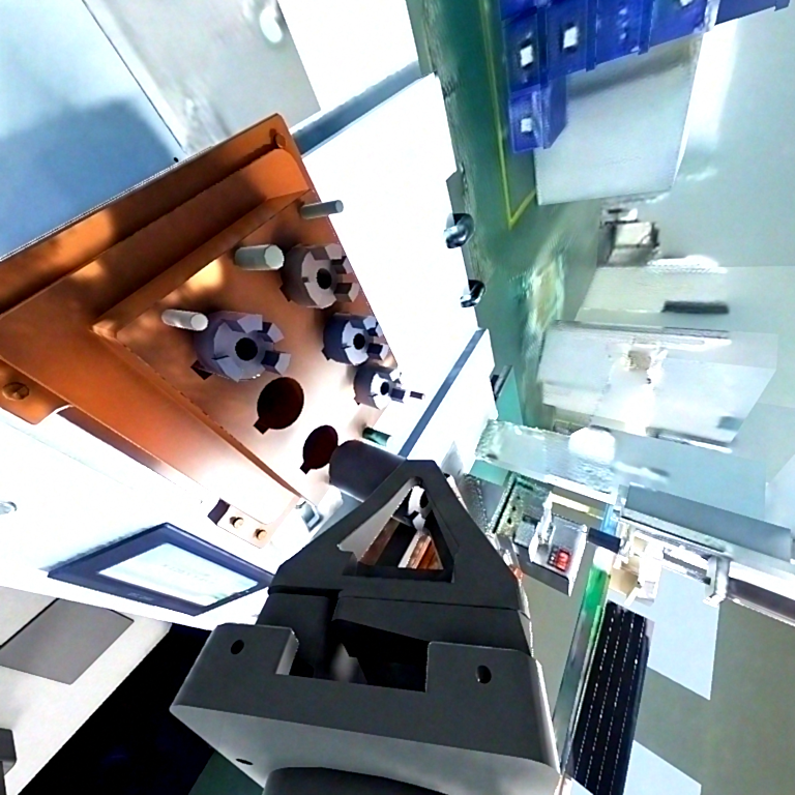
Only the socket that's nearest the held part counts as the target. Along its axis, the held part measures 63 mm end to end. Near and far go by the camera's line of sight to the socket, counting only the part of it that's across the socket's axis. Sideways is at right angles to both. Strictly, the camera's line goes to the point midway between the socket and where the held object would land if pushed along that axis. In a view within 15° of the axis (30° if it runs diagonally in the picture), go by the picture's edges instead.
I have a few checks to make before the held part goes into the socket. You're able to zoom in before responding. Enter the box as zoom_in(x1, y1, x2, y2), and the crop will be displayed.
zoom_in(240, 320, 460, 540)
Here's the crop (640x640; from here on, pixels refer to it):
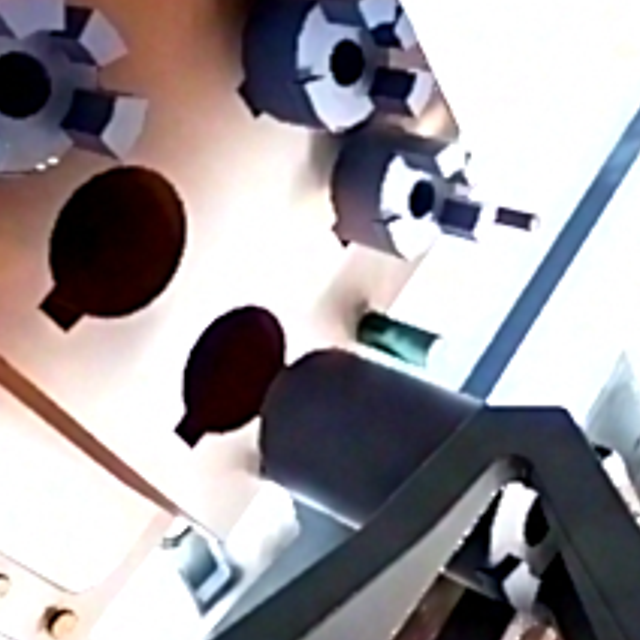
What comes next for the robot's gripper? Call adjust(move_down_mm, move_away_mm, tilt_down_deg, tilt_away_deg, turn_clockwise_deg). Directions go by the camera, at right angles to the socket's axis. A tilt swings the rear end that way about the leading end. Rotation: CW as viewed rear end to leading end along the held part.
adjust(-0.3, 7.1, 0, 0, 0)
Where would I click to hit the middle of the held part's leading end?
(311,415)
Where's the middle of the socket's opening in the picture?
(231,378)
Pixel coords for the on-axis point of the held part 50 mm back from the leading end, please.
(531,512)
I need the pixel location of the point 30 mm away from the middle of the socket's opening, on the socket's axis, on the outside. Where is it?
(332,422)
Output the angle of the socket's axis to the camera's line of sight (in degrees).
45°
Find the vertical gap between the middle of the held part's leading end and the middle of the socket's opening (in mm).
30.4 mm
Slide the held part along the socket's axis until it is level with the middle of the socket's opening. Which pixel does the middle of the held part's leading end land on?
(208,369)
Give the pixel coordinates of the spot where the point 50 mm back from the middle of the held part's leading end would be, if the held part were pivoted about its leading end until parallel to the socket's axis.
(530,513)
